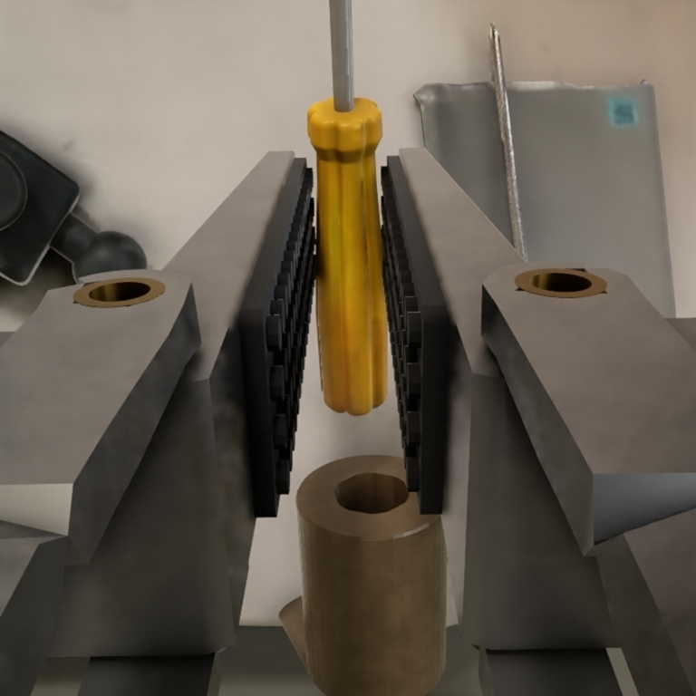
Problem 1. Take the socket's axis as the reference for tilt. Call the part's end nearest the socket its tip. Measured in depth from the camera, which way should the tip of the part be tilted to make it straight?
Toward the camera

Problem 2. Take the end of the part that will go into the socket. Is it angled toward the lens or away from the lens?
Away from the lens

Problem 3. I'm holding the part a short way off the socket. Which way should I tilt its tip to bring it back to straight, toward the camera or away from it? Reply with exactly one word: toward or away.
toward

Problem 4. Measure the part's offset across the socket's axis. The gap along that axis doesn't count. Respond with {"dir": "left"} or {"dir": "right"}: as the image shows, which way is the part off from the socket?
{"dir": "left"}

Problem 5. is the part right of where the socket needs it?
no
